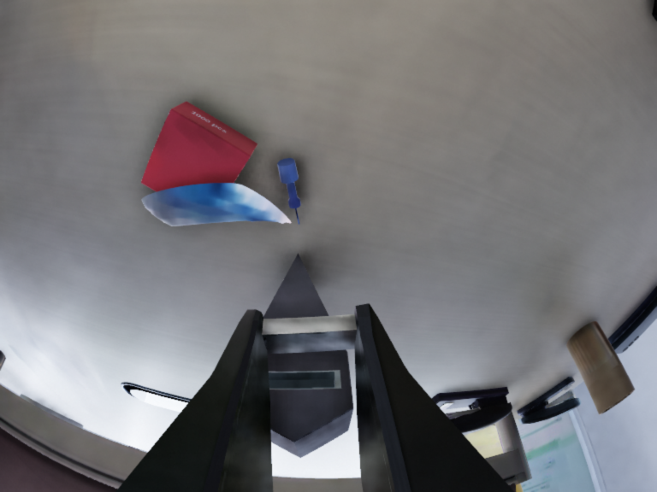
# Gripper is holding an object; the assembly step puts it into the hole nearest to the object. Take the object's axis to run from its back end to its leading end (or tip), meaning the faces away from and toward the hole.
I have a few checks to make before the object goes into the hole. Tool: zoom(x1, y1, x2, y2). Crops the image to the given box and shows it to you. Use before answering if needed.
zoom(210, 240, 420, 450)
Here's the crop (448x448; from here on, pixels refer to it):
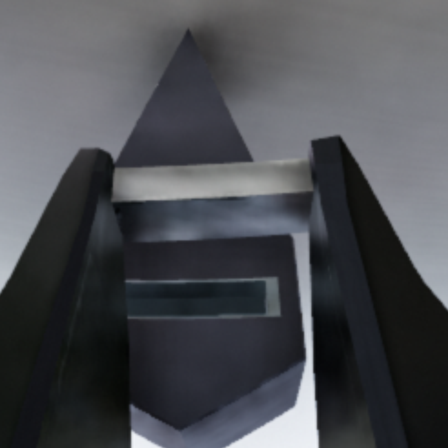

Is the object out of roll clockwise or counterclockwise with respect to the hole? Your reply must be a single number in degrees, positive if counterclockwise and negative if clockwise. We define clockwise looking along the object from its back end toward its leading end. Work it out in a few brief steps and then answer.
Across its leading end, its midline runs from (124, 226) to (315, 215)
Matched to the hole, that would run from (124, 223) to (315, 218)
So it's rolled about 2° counterclockwise
Answer: 2

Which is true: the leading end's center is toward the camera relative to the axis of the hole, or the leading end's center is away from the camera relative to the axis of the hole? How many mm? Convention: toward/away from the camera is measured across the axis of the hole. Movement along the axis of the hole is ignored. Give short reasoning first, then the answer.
Leading end at (219, 222), hole at (180, 299)
Gap along the axis ≈ 21.4 mm
Pushed straight in, it lands at (223, 284)
Its miss has a component of 10.0 px away from the camera
Scale that way ≈ 4.77 px/mm
Offset = 10.0 / 4.77 = 2.1 mm
Answer: Away, 2.1 mm

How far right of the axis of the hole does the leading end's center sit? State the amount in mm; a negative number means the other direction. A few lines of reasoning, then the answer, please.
Leading end at (219, 222), hole at (180, 299)
Gap along the axis ≈ 21.4 mm
Pushed straight in, it lands at (223, 284)
Its miss has a component of 44.9 px right
Scale that way ≈ 5.5 px/mm
Offset = 44.9 / 5.5 = 8.2 mm
Answer: 8.2

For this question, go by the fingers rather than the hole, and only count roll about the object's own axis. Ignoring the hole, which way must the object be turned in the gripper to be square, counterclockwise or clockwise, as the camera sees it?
It must be turned clockwise in the gripper.

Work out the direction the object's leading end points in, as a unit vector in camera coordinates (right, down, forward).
[-0.01, 0.79, 0.62]

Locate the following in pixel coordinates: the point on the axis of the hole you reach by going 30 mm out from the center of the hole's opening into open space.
(163, 208)

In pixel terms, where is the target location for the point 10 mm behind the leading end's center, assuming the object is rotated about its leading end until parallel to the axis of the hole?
(217, 184)
